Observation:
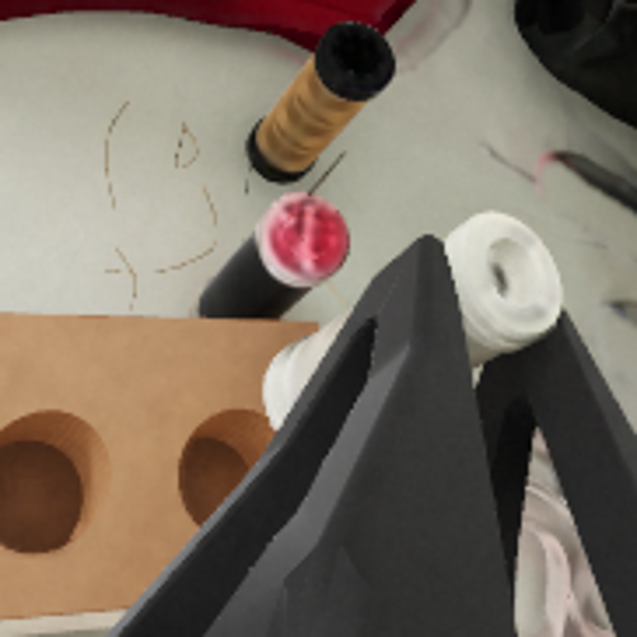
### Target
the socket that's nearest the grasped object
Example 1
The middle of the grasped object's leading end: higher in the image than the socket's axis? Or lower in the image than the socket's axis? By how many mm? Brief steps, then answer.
Leading end at [310, 399], socket at [238, 472]
Gap along the axis ≈ 25.2 mm
Pushed straight in, it lands at [264, 430]
Its miss has a component of 44.8 px up in the image
Scale that way ≈ 5.64 px/mm
Offset = 44.8 / 5.64 = 7.9 mm
Answer: 7.9 mm higher
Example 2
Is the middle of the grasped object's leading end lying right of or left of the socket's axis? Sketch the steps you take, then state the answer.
Leading end at [310, 399], socket at [238, 472]
Gap along the axis ≈ 25.2 mm
Pushed straight in, it lands at [264, 430]
Its miss has a component of 21.8 px right
Scale that way ≈ 5.04 px/mm
Offset = 21.8 / 5.04 = 4.3 mm
Answer: right
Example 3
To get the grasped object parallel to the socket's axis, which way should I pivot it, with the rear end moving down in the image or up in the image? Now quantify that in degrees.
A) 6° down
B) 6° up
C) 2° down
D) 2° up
A
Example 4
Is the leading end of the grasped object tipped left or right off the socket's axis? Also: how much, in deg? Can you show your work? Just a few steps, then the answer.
Leading end at [310, 399]
50 mm back along its center line: [484, 290]
If it were straight, that would be at [434, 315]
The difference has a component of 54.1 px right
At about 6.21 px/mm, that's 54.1 / 6.21 = 8.7 mm
Its rear end leans asin(8.7 / 50) = 10° that way, so its leading end points left
Answer: 10° left
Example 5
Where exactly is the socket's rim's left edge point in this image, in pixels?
[178, 467]
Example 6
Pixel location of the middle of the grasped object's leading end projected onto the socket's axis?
[283, 445]
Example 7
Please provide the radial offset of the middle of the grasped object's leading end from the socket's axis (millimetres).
9.0
